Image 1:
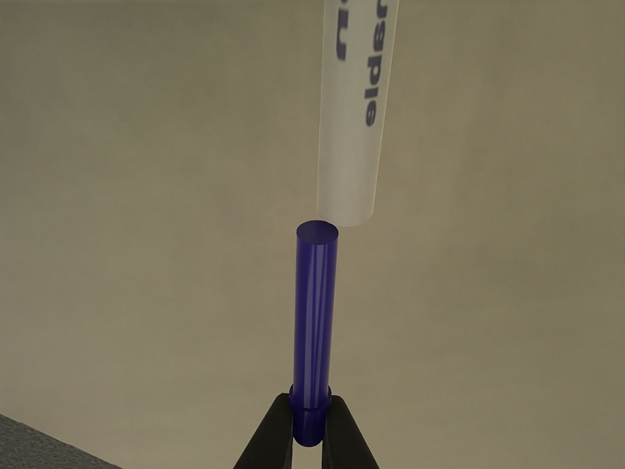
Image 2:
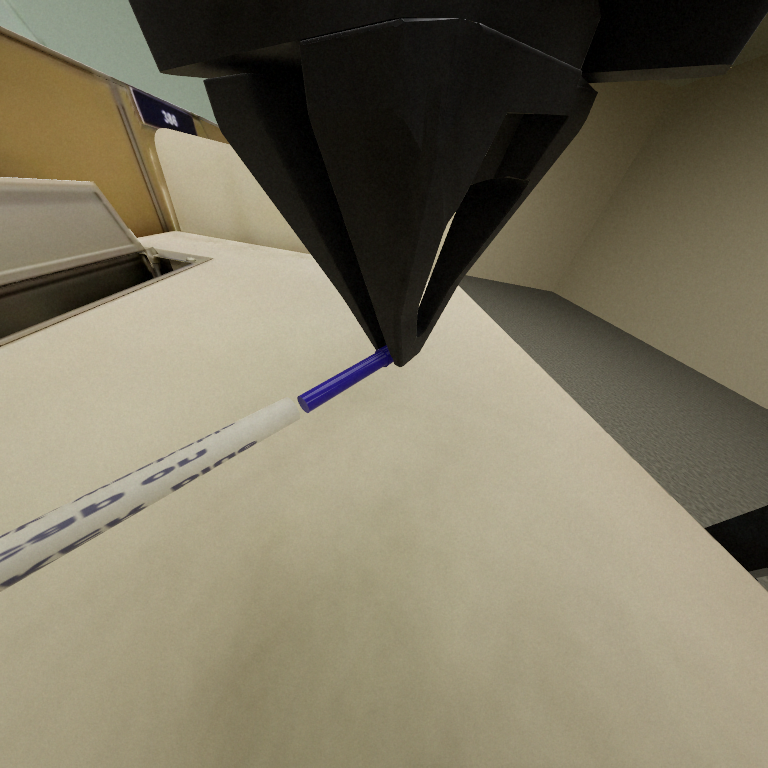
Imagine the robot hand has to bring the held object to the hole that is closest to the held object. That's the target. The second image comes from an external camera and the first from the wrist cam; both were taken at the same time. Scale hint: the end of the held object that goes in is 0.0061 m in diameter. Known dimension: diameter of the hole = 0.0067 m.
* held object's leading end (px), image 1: (317, 232)
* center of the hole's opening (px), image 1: (344, 208)
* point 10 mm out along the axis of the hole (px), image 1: (340, 259)
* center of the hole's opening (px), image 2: (292, 408)
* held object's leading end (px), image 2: (303, 404)
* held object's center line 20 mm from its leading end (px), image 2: (351, 376)
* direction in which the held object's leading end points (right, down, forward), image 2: [-0.65, 0.45, -0.62]
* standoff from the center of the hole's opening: 1.6 mm
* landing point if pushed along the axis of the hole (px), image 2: (298, 407)
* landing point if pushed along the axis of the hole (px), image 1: (317, 223)

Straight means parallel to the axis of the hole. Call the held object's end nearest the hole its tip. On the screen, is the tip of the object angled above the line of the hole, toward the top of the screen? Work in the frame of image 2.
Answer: No

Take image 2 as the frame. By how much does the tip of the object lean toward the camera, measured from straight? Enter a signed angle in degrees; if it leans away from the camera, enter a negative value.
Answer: -3°

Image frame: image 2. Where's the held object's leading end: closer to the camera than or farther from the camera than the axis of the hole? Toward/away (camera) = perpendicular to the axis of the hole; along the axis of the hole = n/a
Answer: closer

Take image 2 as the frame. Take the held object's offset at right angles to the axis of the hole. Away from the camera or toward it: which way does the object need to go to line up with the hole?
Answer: away

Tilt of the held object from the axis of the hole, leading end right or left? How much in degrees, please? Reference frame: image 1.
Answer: 0 degrees
